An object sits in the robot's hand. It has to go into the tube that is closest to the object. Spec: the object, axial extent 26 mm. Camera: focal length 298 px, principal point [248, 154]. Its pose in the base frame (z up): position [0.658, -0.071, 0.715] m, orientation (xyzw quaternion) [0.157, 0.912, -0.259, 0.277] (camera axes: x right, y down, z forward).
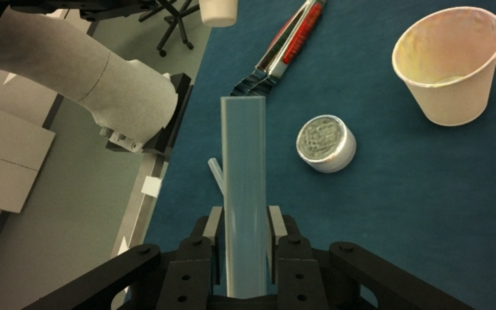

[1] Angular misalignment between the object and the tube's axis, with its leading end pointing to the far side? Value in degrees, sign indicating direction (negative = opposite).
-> -1

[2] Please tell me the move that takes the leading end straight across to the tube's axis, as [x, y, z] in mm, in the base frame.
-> [-8.0, 1.5, -5.6]

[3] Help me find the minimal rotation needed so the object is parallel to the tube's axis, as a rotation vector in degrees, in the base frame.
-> [0, -1, -1]

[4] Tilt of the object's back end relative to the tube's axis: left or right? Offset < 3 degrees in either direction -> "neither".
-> neither
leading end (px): [219, 23]
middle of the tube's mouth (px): [242, 96]
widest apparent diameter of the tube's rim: 40 px
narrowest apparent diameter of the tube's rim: 0 px
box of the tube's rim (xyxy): [223, 96, 262, 96]
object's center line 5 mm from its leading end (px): [218, 11]
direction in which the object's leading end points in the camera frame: [0.03, 0.98, 0.19]
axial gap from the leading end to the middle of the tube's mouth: 32.3 mm
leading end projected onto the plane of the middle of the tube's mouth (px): [221, 96]
